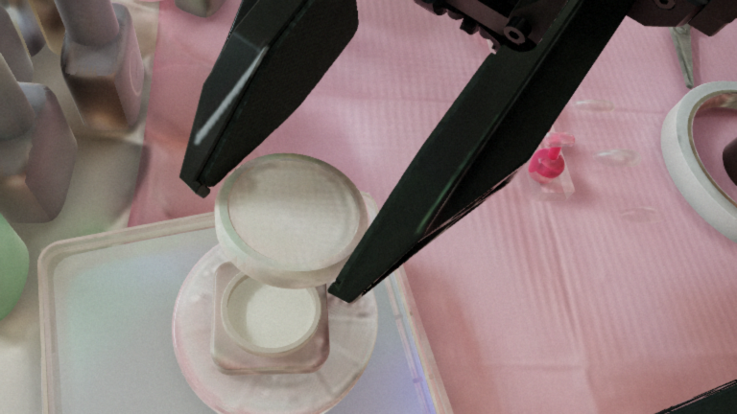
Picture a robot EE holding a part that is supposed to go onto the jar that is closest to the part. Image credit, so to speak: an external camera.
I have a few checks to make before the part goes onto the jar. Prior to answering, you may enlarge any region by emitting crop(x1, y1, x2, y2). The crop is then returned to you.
crop(140, 0, 460, 320)
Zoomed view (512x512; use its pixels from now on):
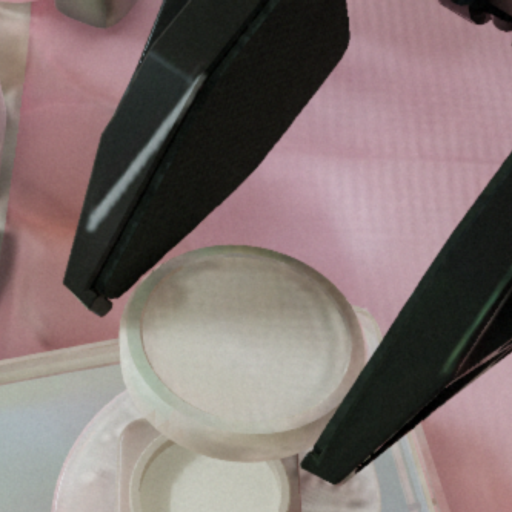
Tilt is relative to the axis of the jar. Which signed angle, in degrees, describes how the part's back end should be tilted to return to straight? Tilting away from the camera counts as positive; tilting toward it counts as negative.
-4.4°
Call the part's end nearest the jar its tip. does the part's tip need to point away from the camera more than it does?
yes
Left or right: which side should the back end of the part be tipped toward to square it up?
Left
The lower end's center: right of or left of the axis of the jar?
Right
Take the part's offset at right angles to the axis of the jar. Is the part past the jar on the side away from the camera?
Yes
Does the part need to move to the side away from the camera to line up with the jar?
No
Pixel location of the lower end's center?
(242, 359)
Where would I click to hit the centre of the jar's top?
(210, 490)
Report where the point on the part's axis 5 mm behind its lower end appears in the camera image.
(246, 338)
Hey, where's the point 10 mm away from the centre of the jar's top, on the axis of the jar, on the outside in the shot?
(211, 468)
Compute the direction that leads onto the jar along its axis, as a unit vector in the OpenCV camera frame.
[-0.17, 0.49, 0.85]
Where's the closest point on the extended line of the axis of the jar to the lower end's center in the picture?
(216, 394)
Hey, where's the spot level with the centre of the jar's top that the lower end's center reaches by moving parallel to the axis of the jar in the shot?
(231, 460)
